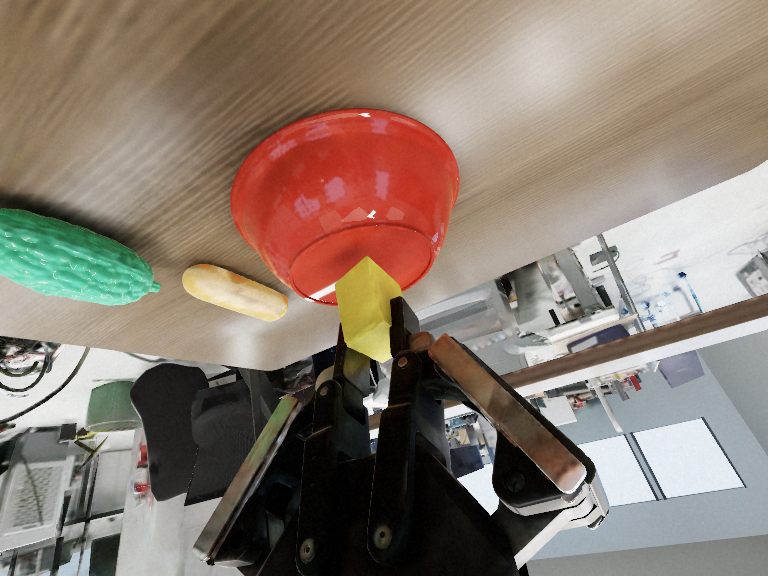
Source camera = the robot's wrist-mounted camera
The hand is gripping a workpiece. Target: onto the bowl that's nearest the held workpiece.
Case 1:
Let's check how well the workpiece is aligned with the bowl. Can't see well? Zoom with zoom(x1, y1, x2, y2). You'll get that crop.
zoom(160, 70, 450, 360)
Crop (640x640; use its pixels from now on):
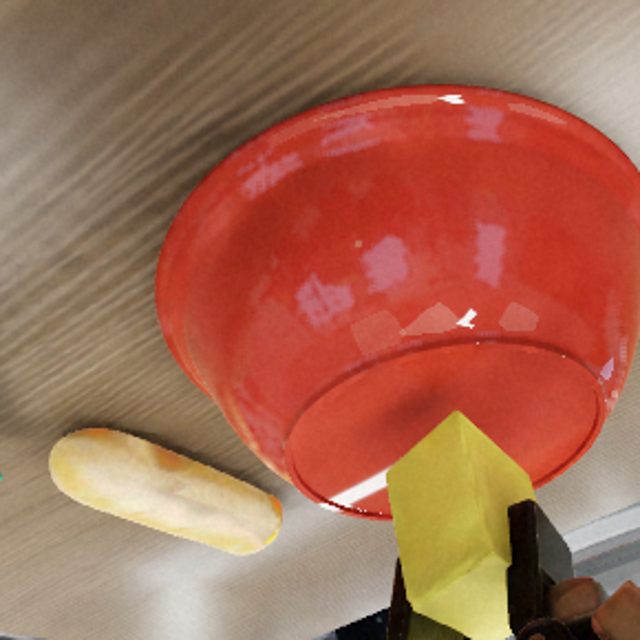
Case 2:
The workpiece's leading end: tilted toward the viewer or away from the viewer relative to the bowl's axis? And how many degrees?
Away, 3.9 degrees
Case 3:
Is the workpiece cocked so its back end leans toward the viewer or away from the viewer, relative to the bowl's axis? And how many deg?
Toward, 3.9 degrees
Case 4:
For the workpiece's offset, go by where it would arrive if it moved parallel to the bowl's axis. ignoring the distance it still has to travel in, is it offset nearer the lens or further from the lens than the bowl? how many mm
nearer the lens, 21.1 mm
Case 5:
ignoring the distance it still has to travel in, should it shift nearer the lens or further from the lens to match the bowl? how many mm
further from the lens, 21.1 mm
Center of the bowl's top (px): x=449, y=443
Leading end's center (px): x=459, y=473
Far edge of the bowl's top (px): x=463, y=508
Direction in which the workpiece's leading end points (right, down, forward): [-0.22, -0.83, 0.51]
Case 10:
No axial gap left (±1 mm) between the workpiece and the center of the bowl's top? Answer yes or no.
No
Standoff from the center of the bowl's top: 21.9 mm
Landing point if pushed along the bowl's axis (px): x=444, y=404
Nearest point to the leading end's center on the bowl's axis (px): x=463, y=508
